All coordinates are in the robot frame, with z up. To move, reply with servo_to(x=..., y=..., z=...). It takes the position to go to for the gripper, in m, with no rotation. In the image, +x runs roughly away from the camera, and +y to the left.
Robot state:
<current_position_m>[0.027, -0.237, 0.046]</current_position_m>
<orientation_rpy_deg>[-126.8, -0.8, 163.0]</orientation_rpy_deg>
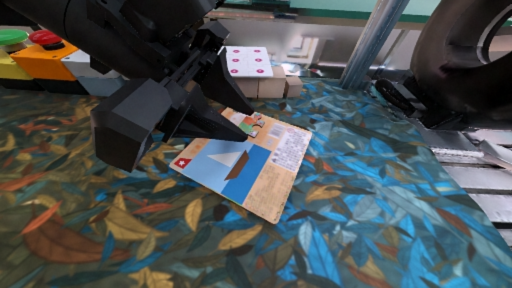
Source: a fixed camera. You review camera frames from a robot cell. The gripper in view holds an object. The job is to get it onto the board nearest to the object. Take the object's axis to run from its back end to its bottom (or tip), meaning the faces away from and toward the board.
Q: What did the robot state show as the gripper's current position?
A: [0.027, -0.237, 0.046]

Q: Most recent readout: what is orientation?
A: [-126.8, -0.8, 163.0]
